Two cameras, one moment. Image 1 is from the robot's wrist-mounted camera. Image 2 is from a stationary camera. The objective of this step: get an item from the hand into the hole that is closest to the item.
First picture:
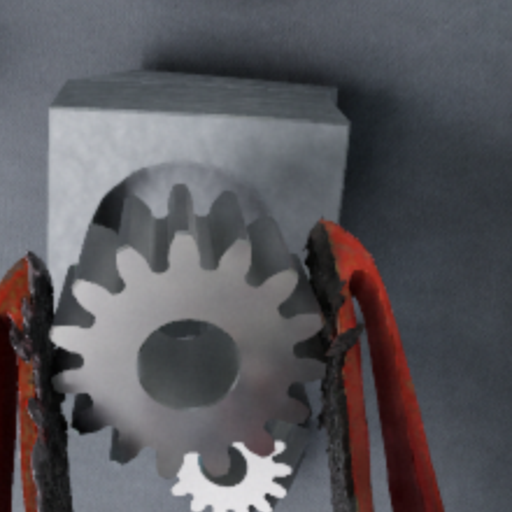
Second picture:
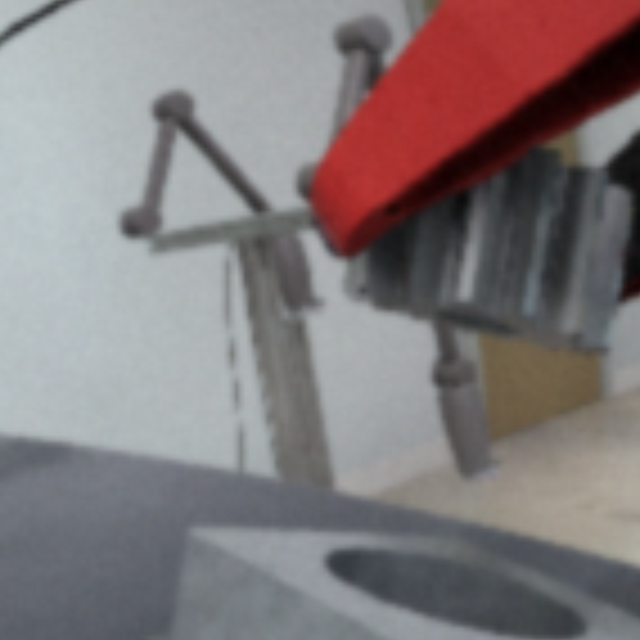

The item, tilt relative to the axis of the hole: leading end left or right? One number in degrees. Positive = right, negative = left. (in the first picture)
-1
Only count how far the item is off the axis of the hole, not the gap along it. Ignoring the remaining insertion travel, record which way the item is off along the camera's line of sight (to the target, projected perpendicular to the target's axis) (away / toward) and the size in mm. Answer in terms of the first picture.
Toward, 8.1 mm
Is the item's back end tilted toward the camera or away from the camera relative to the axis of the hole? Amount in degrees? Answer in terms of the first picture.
Toward, 1°
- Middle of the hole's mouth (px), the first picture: (181, 253)
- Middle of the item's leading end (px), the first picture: (185, 299)
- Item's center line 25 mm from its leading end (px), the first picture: (189, 366)
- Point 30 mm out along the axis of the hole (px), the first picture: (182, 311)
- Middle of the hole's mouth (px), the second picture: (457, 589)
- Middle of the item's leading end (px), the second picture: (475, 322)
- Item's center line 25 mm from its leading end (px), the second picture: (500, 174)
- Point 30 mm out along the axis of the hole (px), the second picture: (500, 403)
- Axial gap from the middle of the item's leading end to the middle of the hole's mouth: 41.7 mm
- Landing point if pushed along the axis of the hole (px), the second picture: (421, 572)
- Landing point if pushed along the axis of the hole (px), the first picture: (183, 219)
